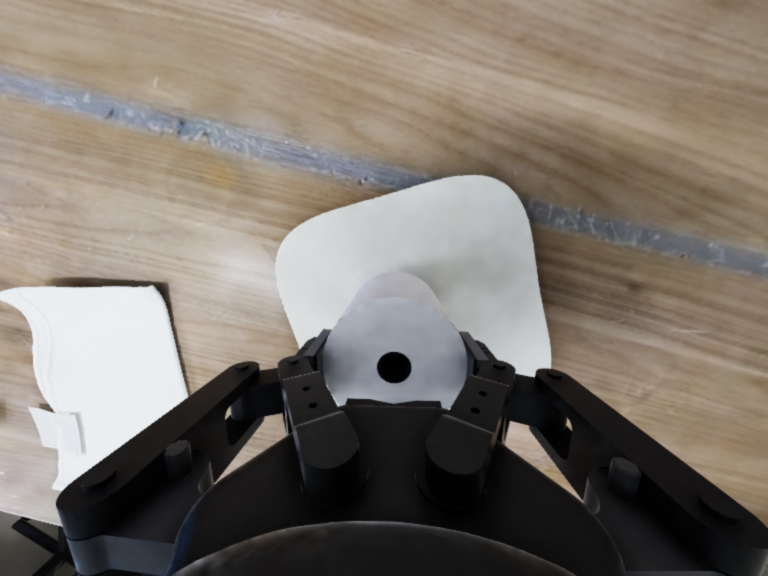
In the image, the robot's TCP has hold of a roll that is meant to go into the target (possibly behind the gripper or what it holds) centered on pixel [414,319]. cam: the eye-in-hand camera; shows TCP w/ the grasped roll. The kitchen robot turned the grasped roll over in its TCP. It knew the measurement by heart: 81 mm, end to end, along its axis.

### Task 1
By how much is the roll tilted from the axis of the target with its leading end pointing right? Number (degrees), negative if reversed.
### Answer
+1
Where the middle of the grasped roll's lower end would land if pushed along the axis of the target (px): (394, 309)
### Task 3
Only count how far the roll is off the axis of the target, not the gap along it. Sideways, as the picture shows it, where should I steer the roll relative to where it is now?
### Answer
Further right
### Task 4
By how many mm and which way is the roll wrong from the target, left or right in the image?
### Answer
15 mm left
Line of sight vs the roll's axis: 18°
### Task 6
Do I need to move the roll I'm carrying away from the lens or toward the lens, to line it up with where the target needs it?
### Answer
I need to move it away from the lens.
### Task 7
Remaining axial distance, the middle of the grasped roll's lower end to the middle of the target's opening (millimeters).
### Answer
Unclear from this far: about 7 to 30 mm. A closer look would help.
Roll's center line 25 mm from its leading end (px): (394, 326)
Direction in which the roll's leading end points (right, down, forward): [0.05, -0.21, 0.98]
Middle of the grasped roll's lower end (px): (395, 315)
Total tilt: 2°
